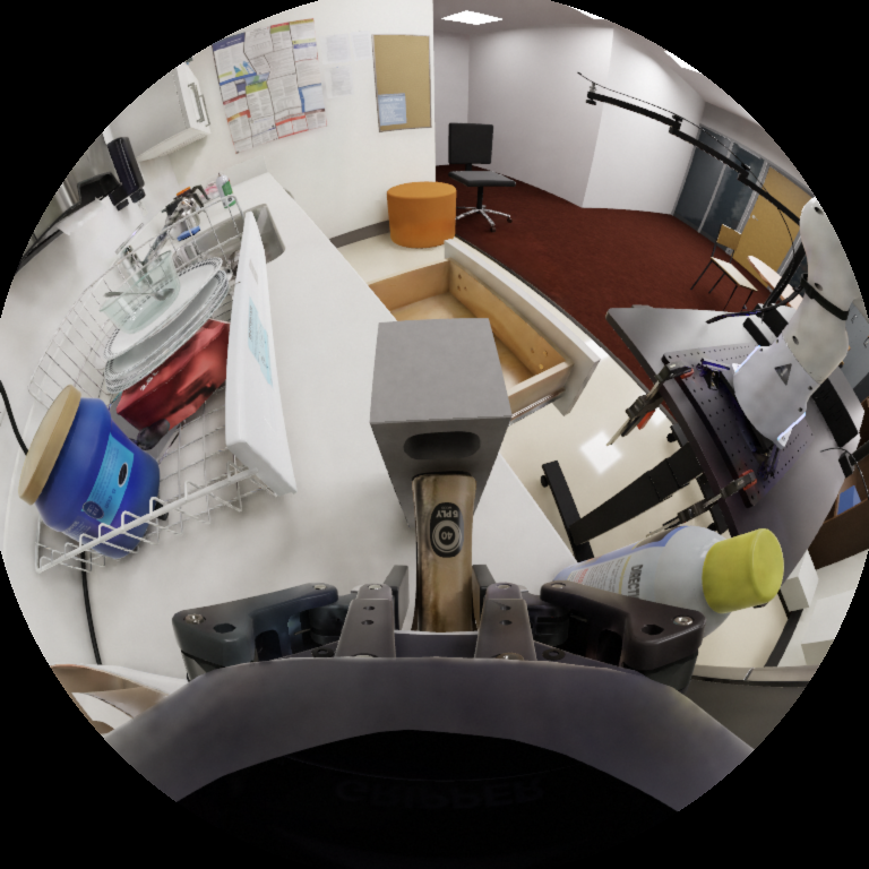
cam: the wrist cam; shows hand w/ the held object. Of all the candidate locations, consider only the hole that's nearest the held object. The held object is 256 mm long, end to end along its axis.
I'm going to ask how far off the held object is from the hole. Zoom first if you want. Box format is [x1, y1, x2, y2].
[320, 420, 590, 690]
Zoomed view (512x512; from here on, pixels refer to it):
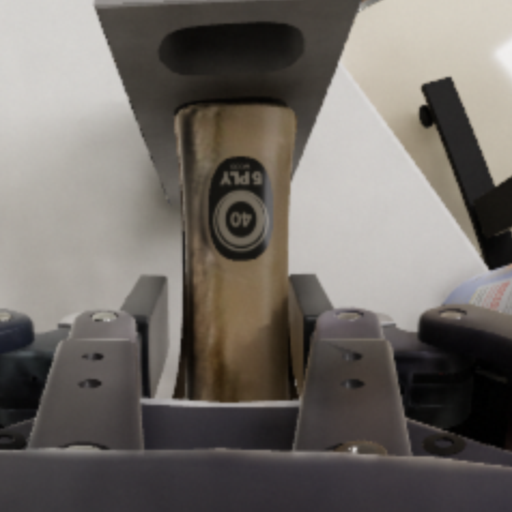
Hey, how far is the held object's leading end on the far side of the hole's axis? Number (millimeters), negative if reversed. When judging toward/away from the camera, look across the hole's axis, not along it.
-11
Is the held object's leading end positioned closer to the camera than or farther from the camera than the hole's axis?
closer
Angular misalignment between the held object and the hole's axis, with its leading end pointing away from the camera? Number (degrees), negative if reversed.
0
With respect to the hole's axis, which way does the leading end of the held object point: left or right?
right
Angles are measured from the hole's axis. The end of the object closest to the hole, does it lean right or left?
It leans right.
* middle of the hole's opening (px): x=230, y=115
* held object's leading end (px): x=235, y=116
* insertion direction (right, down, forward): [-0.05, -0.87, 0.50]
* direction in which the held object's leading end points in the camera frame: [0.02, -0.87, 0.50]
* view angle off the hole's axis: 69°
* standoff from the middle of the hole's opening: 5 mm
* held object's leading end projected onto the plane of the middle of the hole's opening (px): x=234, y=100
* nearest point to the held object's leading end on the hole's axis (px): x=231, y=130
